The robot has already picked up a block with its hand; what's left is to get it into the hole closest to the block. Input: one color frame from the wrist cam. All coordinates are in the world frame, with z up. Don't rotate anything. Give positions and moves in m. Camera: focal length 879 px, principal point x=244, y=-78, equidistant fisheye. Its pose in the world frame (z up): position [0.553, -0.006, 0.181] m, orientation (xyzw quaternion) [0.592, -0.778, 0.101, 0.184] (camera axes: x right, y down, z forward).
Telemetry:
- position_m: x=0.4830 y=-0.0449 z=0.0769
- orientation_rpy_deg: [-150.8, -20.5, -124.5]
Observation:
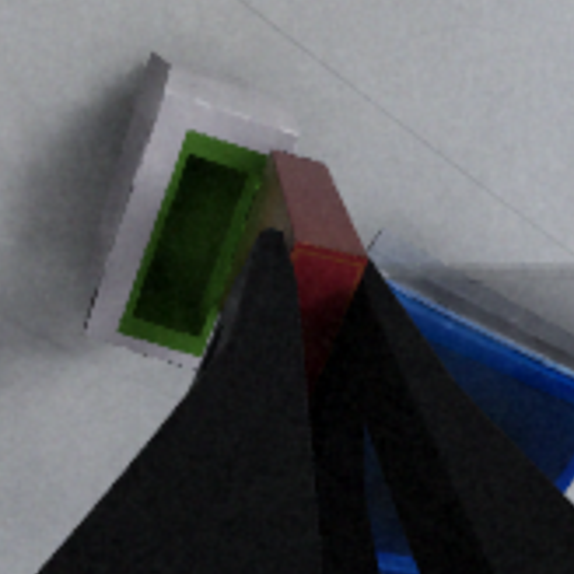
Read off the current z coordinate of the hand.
0.0769
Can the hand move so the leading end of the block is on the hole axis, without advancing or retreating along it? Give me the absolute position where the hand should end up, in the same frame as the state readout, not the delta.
x=0.4815 y=-0.0311 z=0.0719
